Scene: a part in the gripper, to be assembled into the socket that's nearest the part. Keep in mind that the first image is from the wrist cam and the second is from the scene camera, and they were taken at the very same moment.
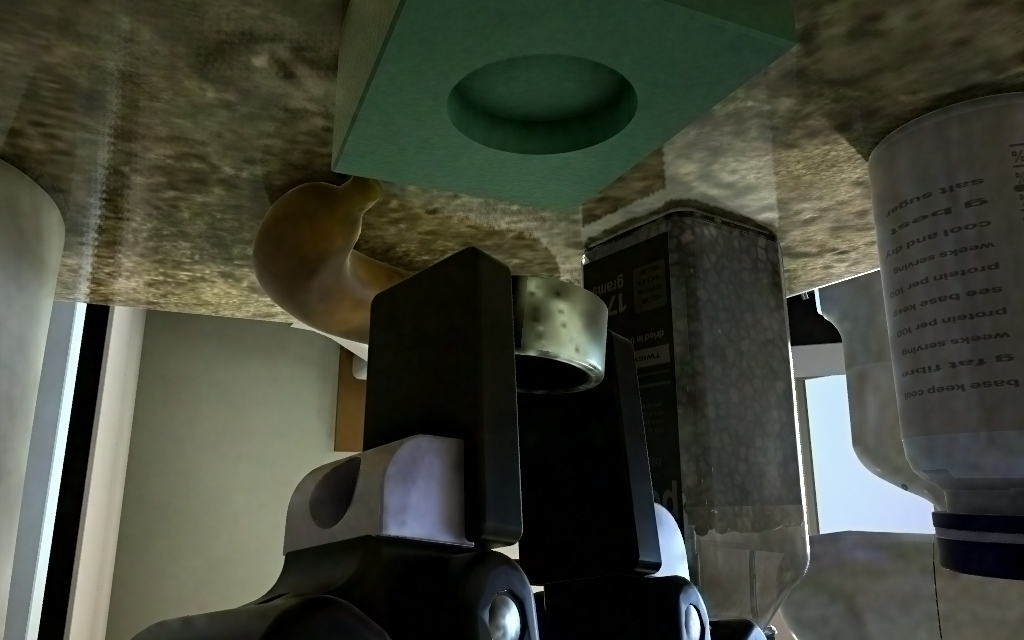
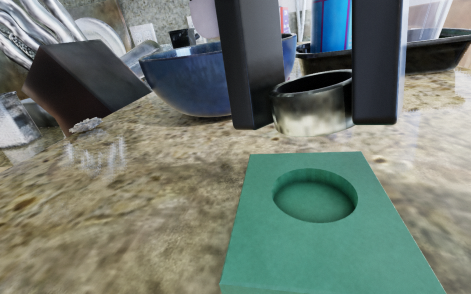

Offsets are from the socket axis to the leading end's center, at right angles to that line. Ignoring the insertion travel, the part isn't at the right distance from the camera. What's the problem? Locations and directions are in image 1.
It's too far from the camera.

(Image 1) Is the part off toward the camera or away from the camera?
away from the camera

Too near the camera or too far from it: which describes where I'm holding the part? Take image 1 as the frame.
Too far from it.

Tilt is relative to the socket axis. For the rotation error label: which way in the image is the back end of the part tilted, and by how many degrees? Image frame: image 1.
Left, 6°

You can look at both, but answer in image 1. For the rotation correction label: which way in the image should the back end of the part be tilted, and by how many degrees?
Right, 6°

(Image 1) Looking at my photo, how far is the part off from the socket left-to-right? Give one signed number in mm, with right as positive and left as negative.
-2 mm

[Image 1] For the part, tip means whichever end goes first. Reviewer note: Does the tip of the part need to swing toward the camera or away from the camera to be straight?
The tip needs to swing 6° toward the camera.

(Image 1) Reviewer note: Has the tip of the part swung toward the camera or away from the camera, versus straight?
The tip has swung 6° away from the camera.
